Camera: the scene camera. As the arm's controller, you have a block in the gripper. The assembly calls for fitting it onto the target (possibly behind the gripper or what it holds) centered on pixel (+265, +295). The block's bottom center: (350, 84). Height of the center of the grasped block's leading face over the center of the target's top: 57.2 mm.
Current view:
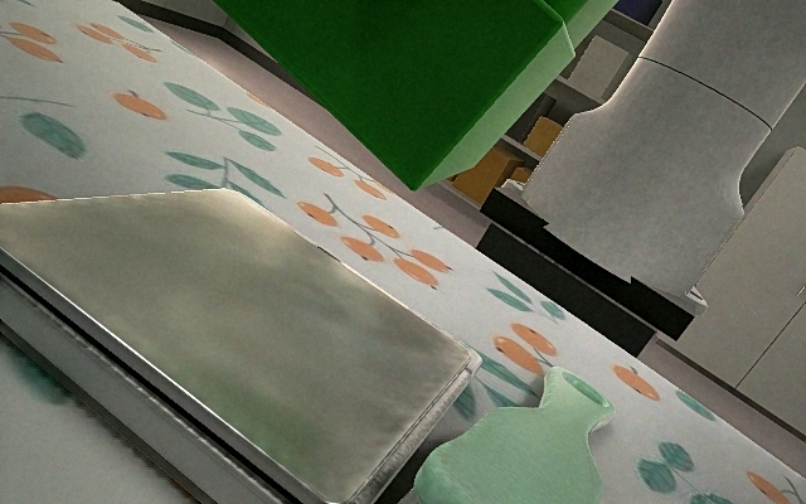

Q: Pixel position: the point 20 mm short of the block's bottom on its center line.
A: (406, 13)

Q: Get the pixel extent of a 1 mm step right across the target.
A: 4.0

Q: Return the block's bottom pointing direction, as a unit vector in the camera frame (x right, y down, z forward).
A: [-0.64, 0.69, 0.33]

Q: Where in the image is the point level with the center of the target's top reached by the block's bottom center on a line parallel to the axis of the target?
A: (249, 287)

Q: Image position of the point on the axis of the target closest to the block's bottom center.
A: (368, 94)

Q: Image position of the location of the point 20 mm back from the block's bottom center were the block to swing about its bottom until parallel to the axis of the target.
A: (391, 2)

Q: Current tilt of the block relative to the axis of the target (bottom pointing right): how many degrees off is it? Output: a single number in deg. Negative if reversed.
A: -11.5

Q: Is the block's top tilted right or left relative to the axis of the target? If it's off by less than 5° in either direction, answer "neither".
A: Right

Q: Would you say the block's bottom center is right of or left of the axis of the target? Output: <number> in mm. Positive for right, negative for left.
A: -5

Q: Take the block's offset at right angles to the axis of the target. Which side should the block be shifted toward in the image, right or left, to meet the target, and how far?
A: Right, 5 mm

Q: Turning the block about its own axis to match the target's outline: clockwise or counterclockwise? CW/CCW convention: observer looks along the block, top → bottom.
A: Clockwise

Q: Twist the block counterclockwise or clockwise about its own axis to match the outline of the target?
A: Clockwise

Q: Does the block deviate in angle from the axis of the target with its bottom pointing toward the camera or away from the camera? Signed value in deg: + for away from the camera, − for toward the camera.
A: +4.6

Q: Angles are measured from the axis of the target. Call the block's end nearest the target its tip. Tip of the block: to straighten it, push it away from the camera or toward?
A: Toward
